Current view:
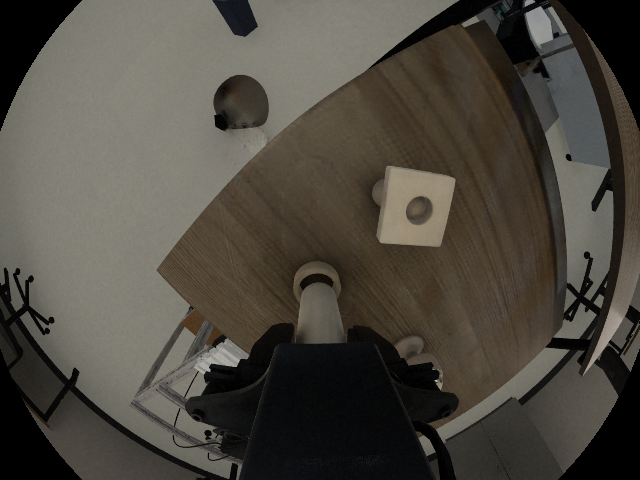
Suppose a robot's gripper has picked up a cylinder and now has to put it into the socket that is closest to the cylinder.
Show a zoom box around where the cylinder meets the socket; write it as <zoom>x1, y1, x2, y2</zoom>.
<zoom>250, 250, 400, 400</zoom>
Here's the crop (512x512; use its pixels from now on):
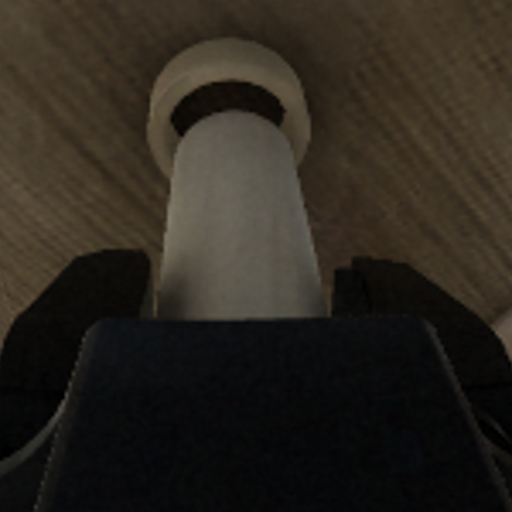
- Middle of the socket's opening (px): (229, 137)
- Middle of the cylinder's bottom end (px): (233, 165)
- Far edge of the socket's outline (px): (233, 189)
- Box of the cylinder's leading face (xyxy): [174, 110, 293, 217]
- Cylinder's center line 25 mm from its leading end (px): (238, 211)
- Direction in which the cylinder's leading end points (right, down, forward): [-0.05, -0.17, 0.98]
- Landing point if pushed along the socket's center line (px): (232, 148)
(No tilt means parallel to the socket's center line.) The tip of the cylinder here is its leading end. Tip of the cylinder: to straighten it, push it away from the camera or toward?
Toward
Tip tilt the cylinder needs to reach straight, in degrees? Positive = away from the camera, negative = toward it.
-9°
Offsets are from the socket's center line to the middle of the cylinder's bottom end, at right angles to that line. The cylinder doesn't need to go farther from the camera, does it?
No, it doesn't.
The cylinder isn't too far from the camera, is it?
Yes, it is.
